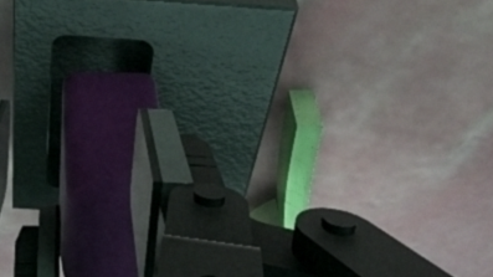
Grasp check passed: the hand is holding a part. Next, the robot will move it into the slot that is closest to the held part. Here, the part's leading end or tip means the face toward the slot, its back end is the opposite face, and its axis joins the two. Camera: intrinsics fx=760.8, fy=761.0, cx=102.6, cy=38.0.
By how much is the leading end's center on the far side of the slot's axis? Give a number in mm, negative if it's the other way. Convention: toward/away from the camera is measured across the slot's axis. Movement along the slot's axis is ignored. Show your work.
Leading end at (104, 149), slot at (95, 120)
Gap along the axis ≈ 8.1 mm
Pushed straight in, it lands at (104, 131)
Its miss has a component of 11.0 px further from the camera
Scale that way ≈ 2.24 px/mm
Offset = 11.0 / 2.24 = 4.9 mm
So: 4.9
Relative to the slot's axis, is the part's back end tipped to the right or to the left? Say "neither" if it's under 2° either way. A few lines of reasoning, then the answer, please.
Leading end at (104, 149)
30 mm back along its center line: (109, 224)
If it were straight, that would be at (102, 224)
The difference has a component of 6.7 px to the right
At about 3.5 px/mm, that's 6.7 / 3.5 = 1.9 mm
Its back end leans asin(1.9 / 30) = 4° that way, so its leading end points to the left
So: Right
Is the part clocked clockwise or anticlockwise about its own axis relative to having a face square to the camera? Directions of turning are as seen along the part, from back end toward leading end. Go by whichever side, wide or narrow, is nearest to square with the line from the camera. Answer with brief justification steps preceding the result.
Across its leading end, its midline runs from (60, 148) to (147, 149)
Square to the camera, that would run from (60, 152) to (147, 146)
So it's rolled about 6° clockwise
So: Clockwise
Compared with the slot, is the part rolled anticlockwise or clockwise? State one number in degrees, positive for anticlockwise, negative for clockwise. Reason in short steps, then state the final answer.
Across its leading end, its midline runs from (60, 148) to (147, 149)
Matched to the slot, that would run from (60, 148) to (147, 150)
So it's rolled about 1° anticlockwise
So: 1
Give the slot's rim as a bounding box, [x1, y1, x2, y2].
[44, 33, 155, 193]
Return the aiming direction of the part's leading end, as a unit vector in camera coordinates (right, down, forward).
[-0.04, -0.60, 0.80]
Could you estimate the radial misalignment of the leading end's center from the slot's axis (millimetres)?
5.7 mm
